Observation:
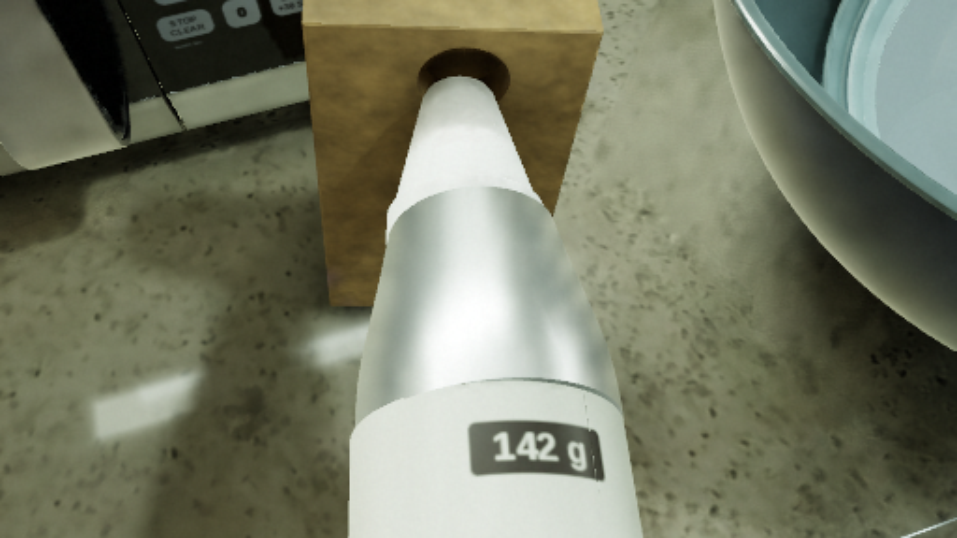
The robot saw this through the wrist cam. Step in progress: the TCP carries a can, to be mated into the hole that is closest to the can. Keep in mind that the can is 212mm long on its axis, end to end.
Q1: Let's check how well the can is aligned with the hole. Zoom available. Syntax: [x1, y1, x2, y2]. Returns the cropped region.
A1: [280, 0, 640, 360]
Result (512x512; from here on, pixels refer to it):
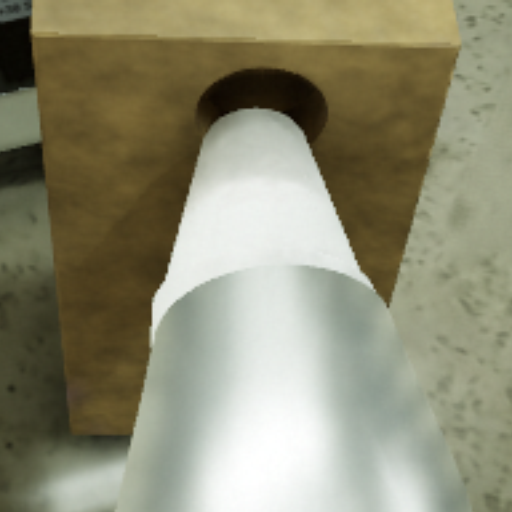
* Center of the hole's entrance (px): (261, 116)
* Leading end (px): (253, 135)
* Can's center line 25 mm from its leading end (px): (261, 244)
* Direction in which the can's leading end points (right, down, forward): [-0.07, -0.84, 0.54]
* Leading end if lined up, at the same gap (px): (262, 124)
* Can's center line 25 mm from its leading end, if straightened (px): (261, 244)
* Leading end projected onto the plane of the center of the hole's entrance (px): (252, 127)

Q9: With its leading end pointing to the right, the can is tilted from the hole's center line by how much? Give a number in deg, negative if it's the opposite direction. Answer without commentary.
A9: -0.2

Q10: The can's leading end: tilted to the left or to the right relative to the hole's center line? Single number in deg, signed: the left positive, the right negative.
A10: 0.2

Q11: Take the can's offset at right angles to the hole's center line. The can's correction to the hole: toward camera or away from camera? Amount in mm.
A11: Toward camera, 2.6 mm.

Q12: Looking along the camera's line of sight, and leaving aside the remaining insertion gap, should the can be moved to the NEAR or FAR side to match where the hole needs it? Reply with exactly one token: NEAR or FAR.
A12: NEAR

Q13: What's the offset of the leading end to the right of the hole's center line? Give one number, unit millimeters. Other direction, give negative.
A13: -1.7

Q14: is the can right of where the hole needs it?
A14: no
